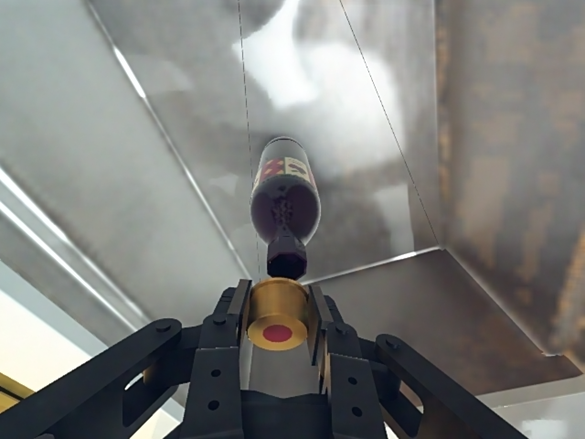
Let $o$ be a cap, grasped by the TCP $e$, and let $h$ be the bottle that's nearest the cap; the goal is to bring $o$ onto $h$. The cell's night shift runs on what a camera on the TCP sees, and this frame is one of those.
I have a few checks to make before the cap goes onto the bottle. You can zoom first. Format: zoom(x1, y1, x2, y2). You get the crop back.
zoom(210, 220, 350, 360)
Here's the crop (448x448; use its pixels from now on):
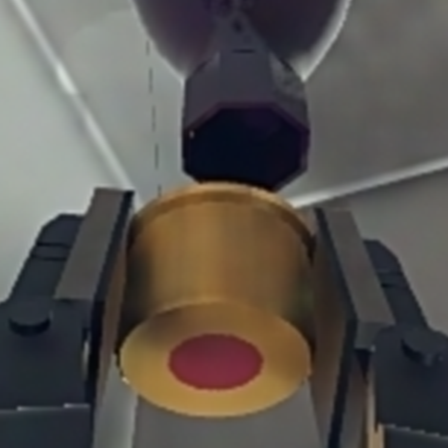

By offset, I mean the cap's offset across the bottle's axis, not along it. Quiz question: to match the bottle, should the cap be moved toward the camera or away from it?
Toward it

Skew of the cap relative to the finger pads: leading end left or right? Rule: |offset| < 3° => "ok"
ok

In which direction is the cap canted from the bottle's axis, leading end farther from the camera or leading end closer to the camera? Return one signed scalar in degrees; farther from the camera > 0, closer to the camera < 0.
-2
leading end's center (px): (219, 253)
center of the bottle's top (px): (245, 151)
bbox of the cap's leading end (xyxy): [120, 183, 316, 314]
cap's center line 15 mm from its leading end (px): (216, 332)
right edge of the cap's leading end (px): (316, 252)
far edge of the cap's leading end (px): (220, 315)
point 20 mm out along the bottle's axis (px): (247, 231)
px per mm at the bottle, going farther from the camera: 4.0
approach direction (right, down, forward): [-0.04, -0.51, 0.86]

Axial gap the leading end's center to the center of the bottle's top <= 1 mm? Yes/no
no
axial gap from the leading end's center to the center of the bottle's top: 22.3 mm
